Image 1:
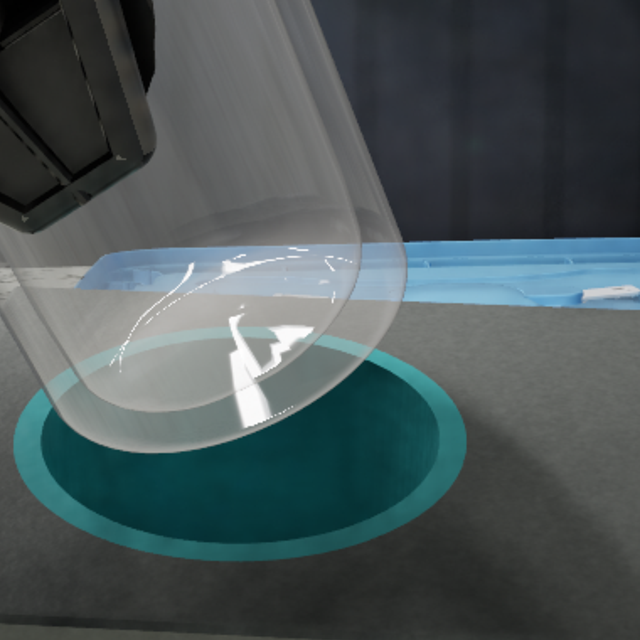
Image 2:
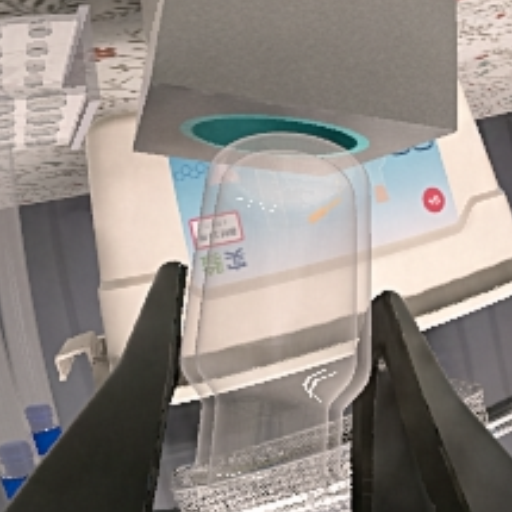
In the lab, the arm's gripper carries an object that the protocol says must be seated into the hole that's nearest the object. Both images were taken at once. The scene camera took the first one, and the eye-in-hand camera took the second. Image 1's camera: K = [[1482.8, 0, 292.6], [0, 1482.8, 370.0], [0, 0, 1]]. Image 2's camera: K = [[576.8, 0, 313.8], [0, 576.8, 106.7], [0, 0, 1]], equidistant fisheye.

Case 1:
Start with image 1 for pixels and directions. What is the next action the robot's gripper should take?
Swing the object's back end 22° right and 5° farther from the camera, pivoting on its leading end. Shift the object 4.7 mm closer to the camera. Then guide it straight in.
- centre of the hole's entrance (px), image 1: (241, 428)
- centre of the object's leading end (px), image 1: (239, 345)
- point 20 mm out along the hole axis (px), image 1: (240, 266)
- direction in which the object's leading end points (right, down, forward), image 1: [0.36, 0.78, 0.52]
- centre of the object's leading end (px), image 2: (289, 170)
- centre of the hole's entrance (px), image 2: (274, 139)
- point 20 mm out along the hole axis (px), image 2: (267, 213)
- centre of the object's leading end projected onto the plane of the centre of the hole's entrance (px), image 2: (291, 141)
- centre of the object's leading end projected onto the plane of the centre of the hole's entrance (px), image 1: (239, 407)

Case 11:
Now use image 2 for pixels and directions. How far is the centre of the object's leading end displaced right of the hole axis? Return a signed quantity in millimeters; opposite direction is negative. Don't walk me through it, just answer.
4.7

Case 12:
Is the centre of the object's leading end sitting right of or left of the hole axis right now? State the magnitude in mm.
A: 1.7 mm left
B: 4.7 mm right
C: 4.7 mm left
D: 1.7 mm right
B

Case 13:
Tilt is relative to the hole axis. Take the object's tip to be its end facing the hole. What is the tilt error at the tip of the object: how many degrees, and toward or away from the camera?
22° away from the camera
